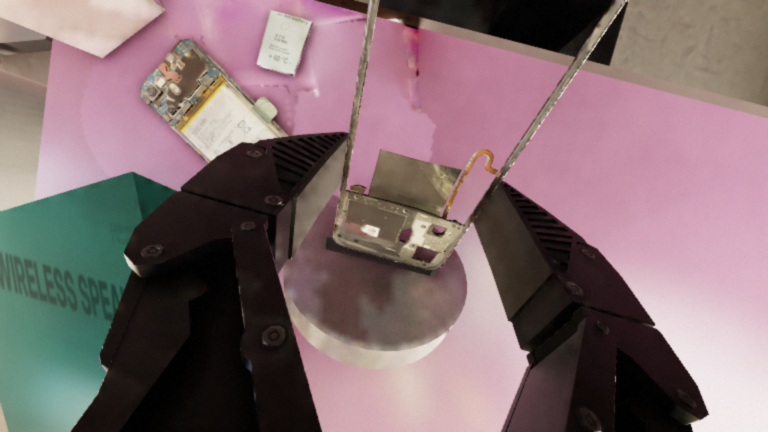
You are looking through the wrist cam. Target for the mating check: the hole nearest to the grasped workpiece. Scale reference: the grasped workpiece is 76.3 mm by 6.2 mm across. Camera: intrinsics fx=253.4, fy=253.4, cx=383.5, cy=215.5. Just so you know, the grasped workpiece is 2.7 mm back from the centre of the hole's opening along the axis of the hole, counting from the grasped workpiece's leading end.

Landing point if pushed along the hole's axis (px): (384, 258)
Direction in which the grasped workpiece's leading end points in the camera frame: [-0.24, 0.70, 0.68]
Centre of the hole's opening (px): (379, 256)

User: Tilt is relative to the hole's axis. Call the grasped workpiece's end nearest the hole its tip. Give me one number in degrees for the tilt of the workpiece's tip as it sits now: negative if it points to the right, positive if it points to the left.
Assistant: +4°

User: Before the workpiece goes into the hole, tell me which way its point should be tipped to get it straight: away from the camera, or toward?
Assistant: Toward
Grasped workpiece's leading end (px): (385, 255)

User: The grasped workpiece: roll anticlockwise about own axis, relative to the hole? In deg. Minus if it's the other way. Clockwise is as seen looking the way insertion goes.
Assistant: +1
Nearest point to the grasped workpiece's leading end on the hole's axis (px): (380, 253)
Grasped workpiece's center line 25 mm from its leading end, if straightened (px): (393, 229)
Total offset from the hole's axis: 3.9 mm
